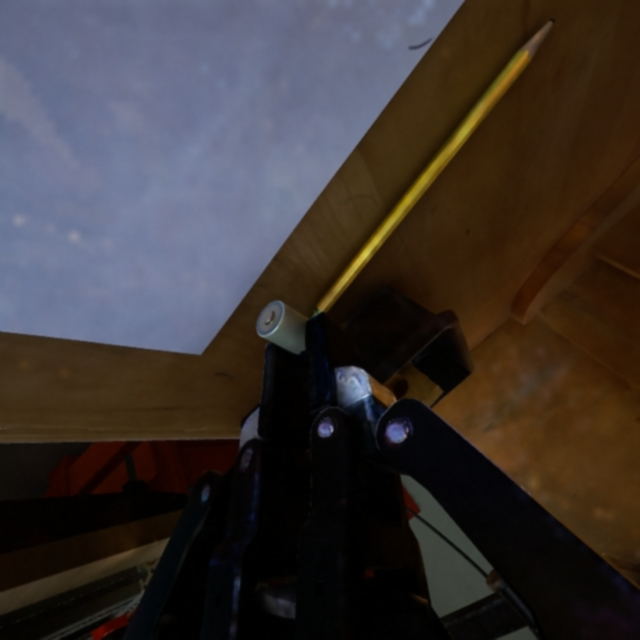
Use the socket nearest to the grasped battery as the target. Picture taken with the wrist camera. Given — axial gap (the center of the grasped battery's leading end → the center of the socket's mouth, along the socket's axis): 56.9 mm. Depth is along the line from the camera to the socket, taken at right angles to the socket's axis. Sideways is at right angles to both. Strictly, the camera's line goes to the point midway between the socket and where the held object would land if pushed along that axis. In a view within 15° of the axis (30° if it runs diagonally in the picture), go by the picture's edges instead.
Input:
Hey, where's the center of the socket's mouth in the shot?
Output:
(395, 385)
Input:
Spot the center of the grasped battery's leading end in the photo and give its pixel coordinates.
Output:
(349, 364)
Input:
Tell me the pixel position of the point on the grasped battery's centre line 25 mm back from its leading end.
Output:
(314, 343)
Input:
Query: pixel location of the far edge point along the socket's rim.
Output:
(384, 379)
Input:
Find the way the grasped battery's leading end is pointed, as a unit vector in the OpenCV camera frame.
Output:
[0.63, 0.43, 0.65]
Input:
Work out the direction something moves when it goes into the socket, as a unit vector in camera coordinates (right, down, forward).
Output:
[0.46, 0.33, 0.82]
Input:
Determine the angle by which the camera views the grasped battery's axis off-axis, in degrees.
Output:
40
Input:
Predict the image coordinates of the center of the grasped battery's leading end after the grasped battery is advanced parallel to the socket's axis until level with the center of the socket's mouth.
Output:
(384, 383)
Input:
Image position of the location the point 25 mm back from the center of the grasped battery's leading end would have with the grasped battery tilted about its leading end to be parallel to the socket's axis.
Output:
(324, 350)
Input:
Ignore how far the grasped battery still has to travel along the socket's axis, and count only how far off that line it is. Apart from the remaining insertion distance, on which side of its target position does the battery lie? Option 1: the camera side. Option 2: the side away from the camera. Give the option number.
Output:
2
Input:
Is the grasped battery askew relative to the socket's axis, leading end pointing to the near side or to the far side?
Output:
near side
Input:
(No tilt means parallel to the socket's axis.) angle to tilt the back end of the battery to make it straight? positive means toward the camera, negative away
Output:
+15°
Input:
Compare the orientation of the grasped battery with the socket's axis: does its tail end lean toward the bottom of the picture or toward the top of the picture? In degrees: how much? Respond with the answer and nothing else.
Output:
1° up
